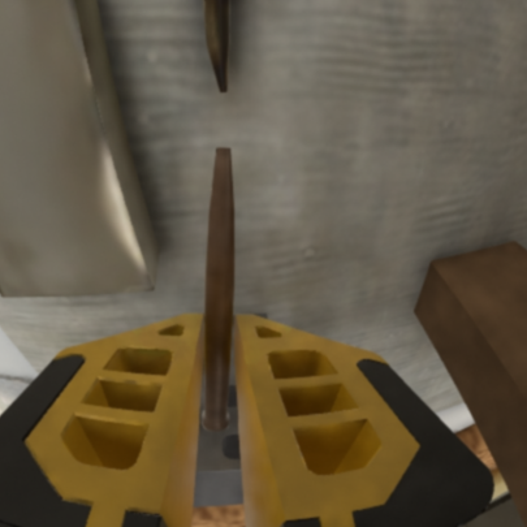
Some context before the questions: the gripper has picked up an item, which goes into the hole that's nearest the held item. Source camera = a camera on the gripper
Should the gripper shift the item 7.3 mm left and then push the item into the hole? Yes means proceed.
No. That move goes the wrong way. Tilt the item's rear end 8.7° to the near side, pivoting on its leading end. Move the item 7.3 mm right. Then push it straight in.
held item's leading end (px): [215, 422]
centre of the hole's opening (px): [236, 446]
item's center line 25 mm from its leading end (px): [217, 371]
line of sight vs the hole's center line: 22.8°
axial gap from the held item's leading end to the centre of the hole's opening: 20.4 mm
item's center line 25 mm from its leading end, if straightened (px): [216, 382]
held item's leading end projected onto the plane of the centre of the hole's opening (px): [215, 446]
